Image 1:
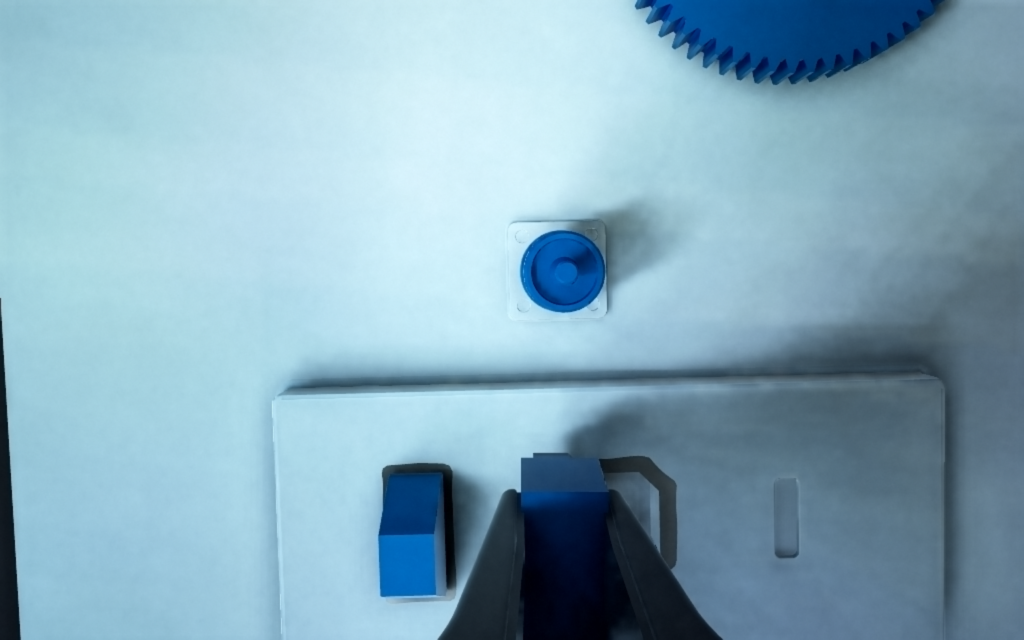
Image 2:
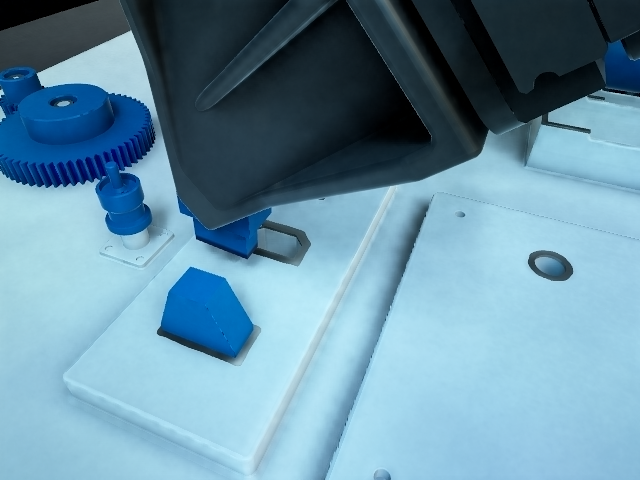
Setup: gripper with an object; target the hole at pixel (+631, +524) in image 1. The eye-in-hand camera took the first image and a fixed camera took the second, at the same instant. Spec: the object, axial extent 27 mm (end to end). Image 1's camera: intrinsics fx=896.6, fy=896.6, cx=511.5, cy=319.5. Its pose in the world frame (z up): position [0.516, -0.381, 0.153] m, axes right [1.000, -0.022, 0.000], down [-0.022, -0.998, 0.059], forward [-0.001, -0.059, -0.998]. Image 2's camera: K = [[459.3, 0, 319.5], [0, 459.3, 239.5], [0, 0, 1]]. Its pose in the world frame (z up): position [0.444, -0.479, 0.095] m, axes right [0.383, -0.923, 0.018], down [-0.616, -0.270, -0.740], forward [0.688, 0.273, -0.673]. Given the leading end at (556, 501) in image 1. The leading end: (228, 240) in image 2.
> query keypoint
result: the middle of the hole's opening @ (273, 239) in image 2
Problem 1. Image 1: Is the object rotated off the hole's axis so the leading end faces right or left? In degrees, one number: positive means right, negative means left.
2
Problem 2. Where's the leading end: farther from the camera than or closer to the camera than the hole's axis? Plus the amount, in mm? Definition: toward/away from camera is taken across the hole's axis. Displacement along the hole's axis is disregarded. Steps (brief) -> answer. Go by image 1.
Image 1: leading end at (556, 501), hole at (631, 524)
Image 2: leading end at (228, 240), hole at (273, 239)
Let g be the gap along the axis, d the offset away from image 1's camera, and s the offset to the right in image 1
s ≈ -10.8 mm
In image 1 it looks -8.3 mm out along the axis: 0.31 g + 0.95 d + 0.1 s = -8.3
In image 2 it looks 0.7 mm out along the axis: 0.74 g - 0.14 d + 0.66 s = 0.7
Solving: g = 8.6 mm, d = -10.4 mm
Final answer: 10.4 mm closer
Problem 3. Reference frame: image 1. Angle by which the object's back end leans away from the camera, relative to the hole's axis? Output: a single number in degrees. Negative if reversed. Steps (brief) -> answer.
Leading end at (556, 501)
20 mm back along its center line: (561, 548)
If it were straight, that would be at (563, 538)
The difference has a component of 8.6 px farther from the camera
At about 6.93 px/mm, that's 8.6 / 6.93 = 1.2 mm
Its back end leans asin(1.2 / 20) = 3° that way, so its leading end points closer to the camera
Final answer: 3
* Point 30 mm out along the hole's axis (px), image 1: (660, 585)
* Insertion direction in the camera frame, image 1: [0.00, -0.06, 1.00]
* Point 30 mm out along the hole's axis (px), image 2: (267, 156)
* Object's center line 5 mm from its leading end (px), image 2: (227, 227)
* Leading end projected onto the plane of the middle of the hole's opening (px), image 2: (232, 262)
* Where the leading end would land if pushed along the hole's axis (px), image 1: (554, 488)
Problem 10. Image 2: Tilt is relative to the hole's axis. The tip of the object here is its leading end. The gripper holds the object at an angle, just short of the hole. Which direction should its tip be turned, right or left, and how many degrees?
Right, 3 degrees
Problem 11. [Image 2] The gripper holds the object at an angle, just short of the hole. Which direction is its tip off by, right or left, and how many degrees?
Left, 3 degrees
